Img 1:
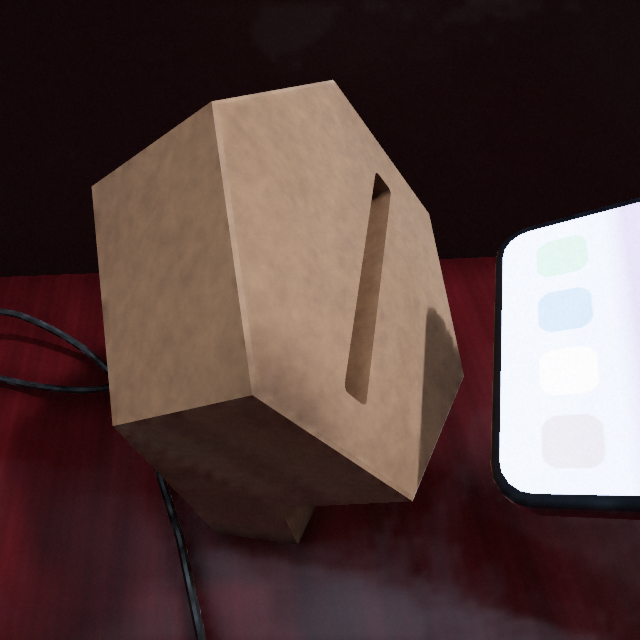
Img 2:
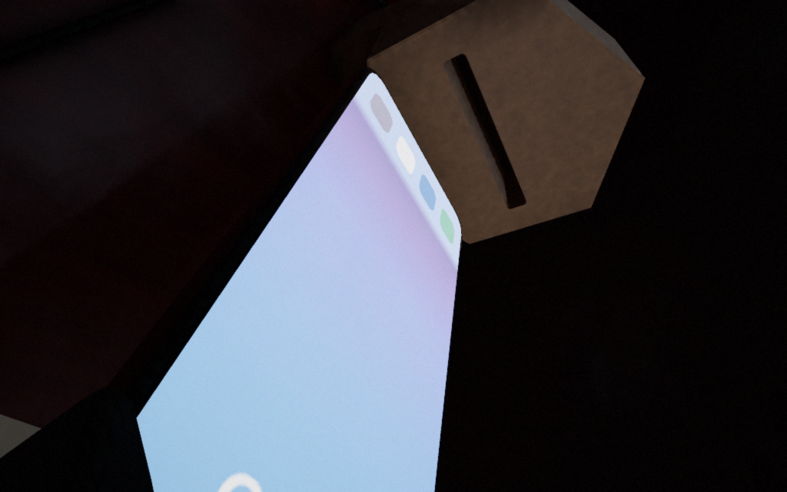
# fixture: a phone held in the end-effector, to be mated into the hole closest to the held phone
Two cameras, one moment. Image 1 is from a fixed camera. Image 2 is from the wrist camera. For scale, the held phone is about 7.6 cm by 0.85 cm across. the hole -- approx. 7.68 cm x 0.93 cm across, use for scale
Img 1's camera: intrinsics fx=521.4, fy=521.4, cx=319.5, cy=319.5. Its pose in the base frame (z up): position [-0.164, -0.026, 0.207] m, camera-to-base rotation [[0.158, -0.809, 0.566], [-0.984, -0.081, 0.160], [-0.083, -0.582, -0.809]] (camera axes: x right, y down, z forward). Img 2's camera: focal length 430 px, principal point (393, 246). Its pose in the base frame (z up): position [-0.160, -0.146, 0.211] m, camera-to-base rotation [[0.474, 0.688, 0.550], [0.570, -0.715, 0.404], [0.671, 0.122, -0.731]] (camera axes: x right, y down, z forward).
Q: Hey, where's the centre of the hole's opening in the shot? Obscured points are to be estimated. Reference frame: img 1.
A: (371, 273)
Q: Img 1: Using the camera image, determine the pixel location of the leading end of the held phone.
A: (497, 356)
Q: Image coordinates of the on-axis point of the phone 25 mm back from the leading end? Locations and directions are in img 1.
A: (607, 342)
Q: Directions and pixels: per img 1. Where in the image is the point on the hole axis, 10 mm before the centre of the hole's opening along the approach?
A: (403, 262)
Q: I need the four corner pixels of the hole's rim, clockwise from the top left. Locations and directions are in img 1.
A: (375, 170), (391, 190), (365, 407), (343, 389)
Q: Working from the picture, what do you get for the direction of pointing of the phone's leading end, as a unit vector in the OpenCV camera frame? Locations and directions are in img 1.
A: [-0.79, 0.17, 0.58]
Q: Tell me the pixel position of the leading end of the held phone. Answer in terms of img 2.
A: (414, 155)
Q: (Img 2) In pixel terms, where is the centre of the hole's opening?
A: (489, 140)
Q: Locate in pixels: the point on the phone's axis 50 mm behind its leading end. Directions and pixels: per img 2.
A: (389, 235)
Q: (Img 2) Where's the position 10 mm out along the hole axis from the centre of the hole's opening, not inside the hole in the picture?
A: (489, 152)
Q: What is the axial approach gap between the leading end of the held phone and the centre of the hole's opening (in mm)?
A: 25.1 mm
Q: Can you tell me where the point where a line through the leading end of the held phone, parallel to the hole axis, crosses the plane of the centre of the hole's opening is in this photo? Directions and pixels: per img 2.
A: (419, 124)
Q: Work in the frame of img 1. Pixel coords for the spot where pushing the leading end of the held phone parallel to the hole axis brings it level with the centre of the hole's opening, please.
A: (409, 374)
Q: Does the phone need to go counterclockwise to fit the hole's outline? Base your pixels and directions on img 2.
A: No
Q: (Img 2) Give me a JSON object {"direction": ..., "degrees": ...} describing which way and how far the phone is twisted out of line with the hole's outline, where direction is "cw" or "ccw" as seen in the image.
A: {"direction": "ccw", "degrees": 2}
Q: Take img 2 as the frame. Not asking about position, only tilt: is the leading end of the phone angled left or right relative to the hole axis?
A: right
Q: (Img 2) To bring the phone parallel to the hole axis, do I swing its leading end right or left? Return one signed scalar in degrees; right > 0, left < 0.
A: -3
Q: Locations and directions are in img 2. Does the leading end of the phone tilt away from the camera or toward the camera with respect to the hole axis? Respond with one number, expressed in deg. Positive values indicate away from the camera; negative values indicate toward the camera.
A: 3
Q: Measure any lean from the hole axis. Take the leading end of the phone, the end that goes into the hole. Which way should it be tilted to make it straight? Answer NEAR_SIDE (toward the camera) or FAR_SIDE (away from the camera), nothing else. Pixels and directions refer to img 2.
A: NEAR_SIDE
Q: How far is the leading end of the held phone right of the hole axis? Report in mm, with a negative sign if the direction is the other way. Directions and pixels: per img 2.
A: -29.8
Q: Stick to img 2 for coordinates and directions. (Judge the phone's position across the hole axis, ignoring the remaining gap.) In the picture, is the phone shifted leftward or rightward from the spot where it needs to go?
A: It's shifted leftward.
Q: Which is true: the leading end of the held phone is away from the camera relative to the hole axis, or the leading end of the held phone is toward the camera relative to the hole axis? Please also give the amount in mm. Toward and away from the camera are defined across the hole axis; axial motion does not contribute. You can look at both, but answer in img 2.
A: toward, 6.9 mm
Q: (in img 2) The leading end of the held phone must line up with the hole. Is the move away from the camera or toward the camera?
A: away
